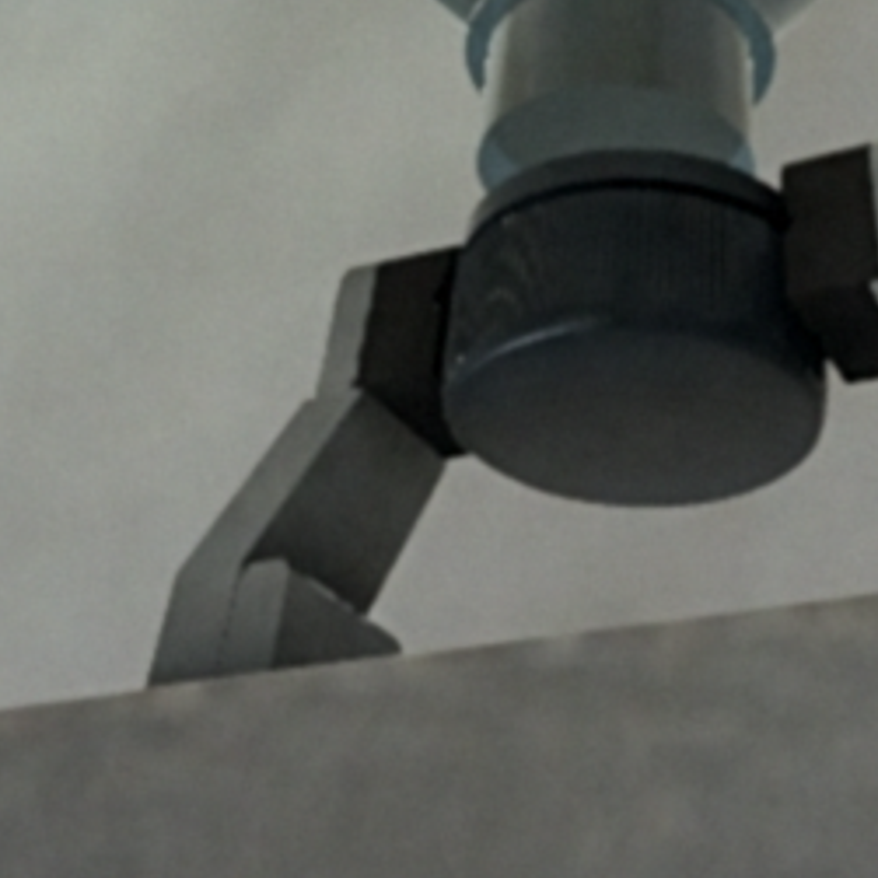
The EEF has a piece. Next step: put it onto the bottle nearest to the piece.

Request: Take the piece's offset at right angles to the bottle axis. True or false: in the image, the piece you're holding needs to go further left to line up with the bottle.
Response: True
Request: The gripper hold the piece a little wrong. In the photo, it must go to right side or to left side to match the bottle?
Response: Left side
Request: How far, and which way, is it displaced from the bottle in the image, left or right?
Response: 3.0 mm right
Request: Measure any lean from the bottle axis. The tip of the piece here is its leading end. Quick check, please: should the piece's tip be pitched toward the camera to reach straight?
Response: Yes
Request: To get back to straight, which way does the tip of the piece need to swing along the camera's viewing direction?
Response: Toward the camera
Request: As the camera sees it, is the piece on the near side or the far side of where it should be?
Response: the near side
